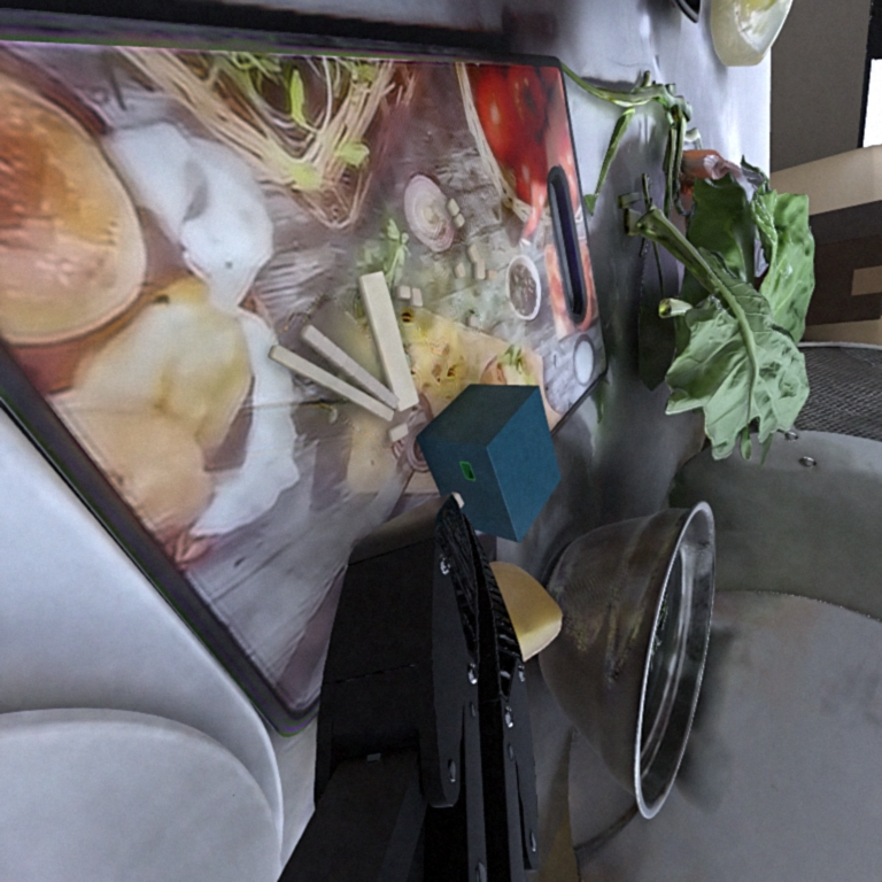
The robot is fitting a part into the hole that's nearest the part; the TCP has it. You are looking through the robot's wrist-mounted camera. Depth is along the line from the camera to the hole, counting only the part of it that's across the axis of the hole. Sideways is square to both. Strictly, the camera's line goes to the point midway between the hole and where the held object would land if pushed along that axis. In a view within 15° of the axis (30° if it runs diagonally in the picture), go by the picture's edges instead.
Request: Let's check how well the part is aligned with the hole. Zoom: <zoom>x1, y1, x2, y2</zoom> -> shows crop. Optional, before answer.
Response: <zoom>400, 430, 520, 550</zoom>
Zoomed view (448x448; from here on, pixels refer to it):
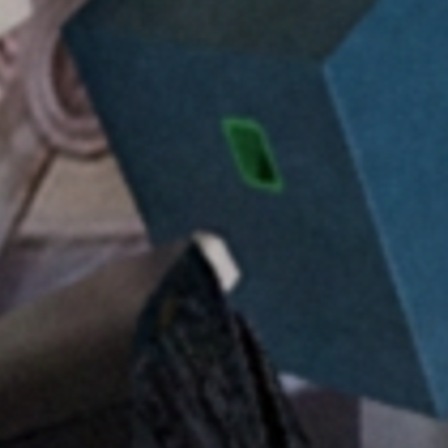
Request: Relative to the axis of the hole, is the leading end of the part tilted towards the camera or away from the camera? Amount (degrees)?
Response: towards, 8°
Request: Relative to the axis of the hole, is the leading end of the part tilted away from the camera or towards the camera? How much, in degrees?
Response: towards, 8°
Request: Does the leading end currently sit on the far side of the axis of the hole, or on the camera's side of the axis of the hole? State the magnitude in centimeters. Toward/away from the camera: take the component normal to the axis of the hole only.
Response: far side, 0.20 cm
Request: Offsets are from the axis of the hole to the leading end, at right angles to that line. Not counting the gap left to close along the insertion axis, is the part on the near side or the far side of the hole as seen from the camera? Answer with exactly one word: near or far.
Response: far
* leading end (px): (219, 251)
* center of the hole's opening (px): (252, 154)
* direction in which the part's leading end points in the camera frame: [0.61, -0.65, 0.45]
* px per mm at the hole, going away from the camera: 5.2
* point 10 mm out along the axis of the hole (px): (201, 213)
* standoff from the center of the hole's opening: 1.09 cm
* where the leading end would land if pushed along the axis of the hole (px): (273, 185)
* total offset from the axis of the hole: 0.44 cm
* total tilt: 8°
